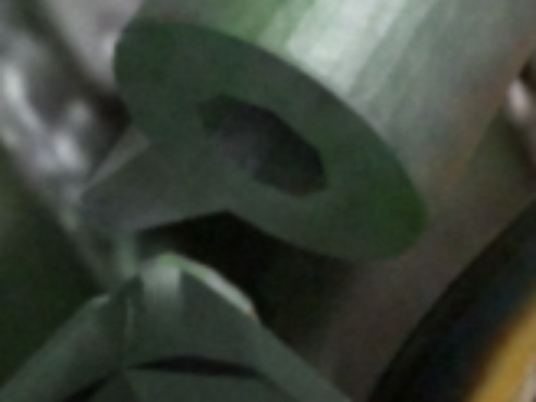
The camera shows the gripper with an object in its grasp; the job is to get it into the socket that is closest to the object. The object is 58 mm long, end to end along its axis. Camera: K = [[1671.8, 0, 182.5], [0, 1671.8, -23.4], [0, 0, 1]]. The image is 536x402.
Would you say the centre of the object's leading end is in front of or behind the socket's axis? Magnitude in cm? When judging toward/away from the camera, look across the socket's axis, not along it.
0.44 cm in front
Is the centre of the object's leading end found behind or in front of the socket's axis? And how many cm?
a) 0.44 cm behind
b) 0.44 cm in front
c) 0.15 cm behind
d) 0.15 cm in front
b
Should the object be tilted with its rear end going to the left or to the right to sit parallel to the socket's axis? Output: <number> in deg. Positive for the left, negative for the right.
1
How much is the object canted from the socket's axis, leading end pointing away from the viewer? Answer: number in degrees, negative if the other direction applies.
-1
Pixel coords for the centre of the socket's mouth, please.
(261, 146)
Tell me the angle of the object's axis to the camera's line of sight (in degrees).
70
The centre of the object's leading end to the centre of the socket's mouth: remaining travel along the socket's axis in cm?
1.69 cm
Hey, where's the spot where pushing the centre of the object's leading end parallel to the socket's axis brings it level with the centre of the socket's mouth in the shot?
(301, 147)
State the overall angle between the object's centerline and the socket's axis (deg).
1
